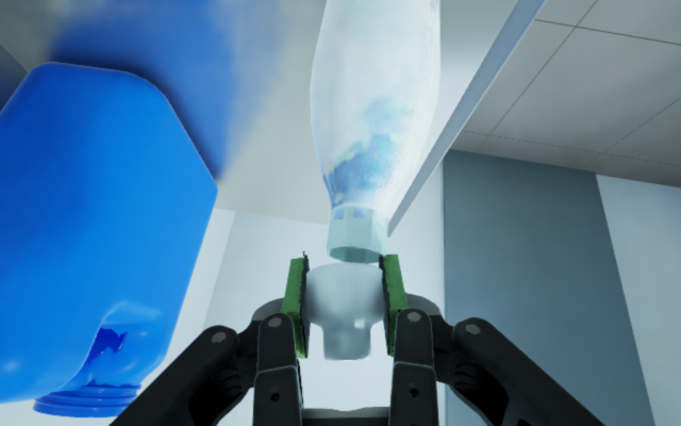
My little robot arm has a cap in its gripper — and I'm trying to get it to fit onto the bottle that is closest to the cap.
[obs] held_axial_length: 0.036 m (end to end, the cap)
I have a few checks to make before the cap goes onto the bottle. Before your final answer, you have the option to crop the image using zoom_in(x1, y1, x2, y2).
zoom_in(250, 180, 460, 390)
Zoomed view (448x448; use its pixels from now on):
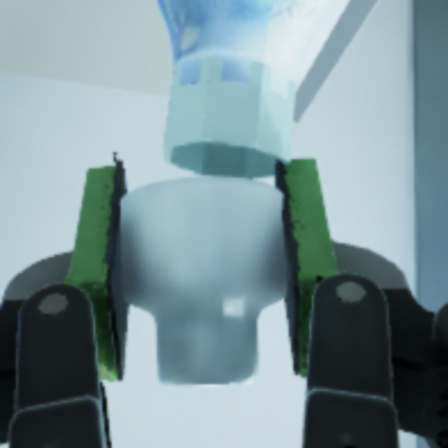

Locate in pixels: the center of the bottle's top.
(225, 162)

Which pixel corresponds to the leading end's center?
(202, 197)

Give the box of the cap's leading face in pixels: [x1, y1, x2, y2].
[120, 173, 284, 216]

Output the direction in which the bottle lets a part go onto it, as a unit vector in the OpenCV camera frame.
[0.12, -0.90, 0.42]

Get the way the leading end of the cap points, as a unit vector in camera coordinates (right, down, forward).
[-0.03, -0.91, 0.42]

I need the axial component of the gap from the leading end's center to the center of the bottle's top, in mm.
9 mm

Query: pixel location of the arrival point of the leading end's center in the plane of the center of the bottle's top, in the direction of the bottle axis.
(207, 155)

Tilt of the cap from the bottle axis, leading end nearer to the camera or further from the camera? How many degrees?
0°

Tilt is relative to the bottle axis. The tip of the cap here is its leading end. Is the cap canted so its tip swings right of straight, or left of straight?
Left

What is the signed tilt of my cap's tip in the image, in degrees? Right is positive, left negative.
-9°

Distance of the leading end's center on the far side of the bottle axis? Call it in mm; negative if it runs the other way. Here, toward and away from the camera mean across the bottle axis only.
-3
